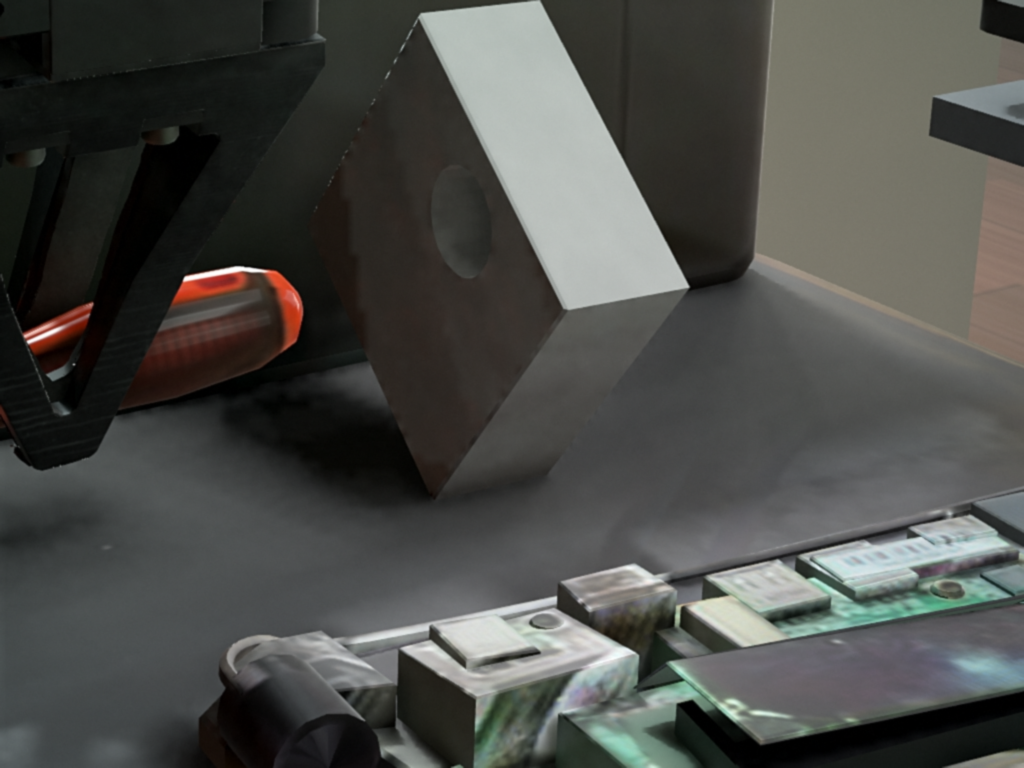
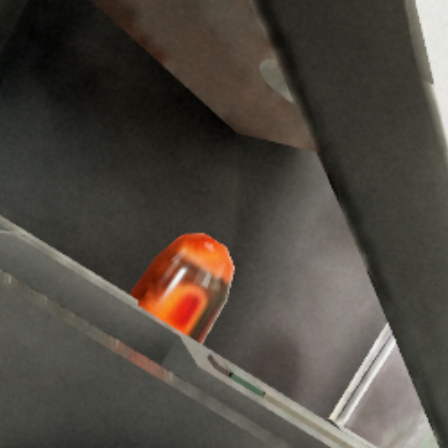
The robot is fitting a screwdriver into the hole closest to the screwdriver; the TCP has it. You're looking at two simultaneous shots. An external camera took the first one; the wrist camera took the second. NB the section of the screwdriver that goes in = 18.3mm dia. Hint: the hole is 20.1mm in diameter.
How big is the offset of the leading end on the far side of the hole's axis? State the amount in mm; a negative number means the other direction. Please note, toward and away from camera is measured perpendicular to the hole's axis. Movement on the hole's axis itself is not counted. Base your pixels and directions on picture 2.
10
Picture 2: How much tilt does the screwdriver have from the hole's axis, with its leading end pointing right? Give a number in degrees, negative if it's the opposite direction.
1
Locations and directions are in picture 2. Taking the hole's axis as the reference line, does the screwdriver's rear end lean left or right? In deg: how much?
left, 1 degree
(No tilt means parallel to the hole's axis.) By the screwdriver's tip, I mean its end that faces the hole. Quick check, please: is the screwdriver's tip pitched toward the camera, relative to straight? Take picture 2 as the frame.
Yes
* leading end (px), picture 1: [295, 304]
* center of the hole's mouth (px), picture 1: [460, 221]
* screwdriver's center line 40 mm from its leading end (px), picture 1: [78, 362]
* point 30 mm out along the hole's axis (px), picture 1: [311, 245]
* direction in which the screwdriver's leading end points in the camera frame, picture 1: [0.85, -0.25, 0.46]
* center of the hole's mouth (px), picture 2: [304, 90]
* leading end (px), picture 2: [215, 240]
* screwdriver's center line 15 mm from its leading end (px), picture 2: [177, 300]
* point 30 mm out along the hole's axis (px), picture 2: [226, 221]
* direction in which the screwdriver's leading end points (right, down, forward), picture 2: [0.53, -0.84, -0.09]
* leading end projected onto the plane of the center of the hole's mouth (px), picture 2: [295, 104]
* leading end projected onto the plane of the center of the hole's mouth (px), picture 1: [460, 275]
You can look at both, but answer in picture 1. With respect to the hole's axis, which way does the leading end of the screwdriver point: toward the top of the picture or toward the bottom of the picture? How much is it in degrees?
up, 5 degrees
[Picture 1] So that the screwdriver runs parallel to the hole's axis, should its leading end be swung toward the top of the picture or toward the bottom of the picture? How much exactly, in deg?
down, 5 degrees
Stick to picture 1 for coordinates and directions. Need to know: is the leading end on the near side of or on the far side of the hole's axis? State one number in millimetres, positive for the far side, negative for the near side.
3
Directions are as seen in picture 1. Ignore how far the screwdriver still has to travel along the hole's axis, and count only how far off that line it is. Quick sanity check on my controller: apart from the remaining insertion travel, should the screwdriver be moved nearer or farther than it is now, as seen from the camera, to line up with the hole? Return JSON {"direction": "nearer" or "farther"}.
{"direction": "nearer"}
